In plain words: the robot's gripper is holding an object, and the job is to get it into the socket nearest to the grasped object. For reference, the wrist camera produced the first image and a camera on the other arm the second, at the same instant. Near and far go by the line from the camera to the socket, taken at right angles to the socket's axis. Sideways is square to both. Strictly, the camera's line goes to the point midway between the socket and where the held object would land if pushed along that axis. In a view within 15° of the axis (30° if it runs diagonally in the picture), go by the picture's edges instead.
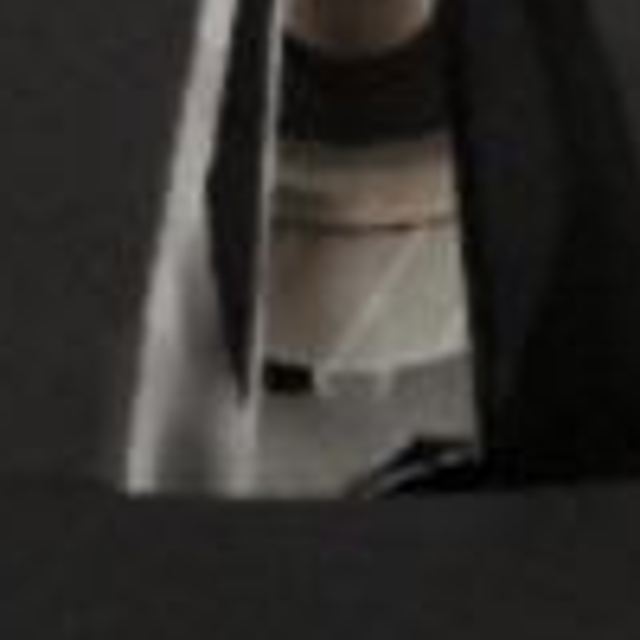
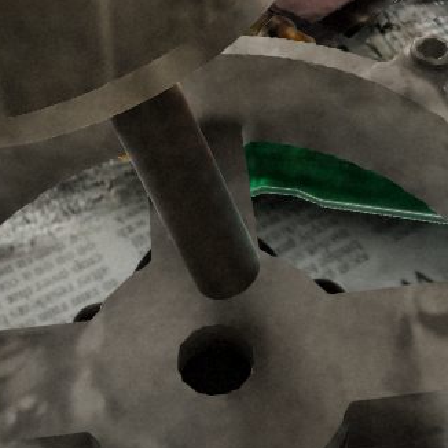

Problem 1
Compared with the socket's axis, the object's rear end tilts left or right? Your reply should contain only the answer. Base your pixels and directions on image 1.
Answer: Right
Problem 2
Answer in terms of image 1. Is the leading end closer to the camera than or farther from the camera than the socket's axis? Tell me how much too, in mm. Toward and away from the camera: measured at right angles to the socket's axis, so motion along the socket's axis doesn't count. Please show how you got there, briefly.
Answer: Image 1: leading end at [352, 378], socket at [289, 360]
Image 2: leading end at [227, 270], socket at [215, 359]
Let g be the gap along the axis, d the offset away from image 1's camera, and s the offset to the right in image 1
s ≈ 4.1 mm
In image 1 it looks -5.4 mm out along the axis: 0.3 g + 0.95 d - 0.03 s = -5.4
In image 2 it looks 9.0 mm out along the axis: 0.53 g - 0.59 d + 0.6 s = 9.0
Solving: g = 4.6 mm, d = -7.0 mm
Final answer: Closer, 7.0 mm
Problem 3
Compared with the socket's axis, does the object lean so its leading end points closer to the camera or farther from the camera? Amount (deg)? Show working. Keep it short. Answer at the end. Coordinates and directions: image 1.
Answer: Leading end at [352, 378]
50 mm back along its center line: [353, 110]
If it were straight, that would be at [255, 242]
The difference has a component of 70.7 px farther from the camera
At about 10.86 px/mm, that's 70.7 / 10.86 = 6.5 mm
Its rear end leans asin(6.5 / 50) = 7° that way, so its leading end points closer to the camera
Final answer: Closer, 7 degrees
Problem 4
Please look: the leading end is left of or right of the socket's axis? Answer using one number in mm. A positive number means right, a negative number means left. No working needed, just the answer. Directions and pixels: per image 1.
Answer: 4.1
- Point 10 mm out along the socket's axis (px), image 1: [271, 338]
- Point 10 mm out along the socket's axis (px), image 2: [211, 303]
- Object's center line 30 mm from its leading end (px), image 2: [128, 69]
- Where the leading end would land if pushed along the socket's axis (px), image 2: [228, 295]
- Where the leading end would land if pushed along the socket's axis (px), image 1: [359, 387]
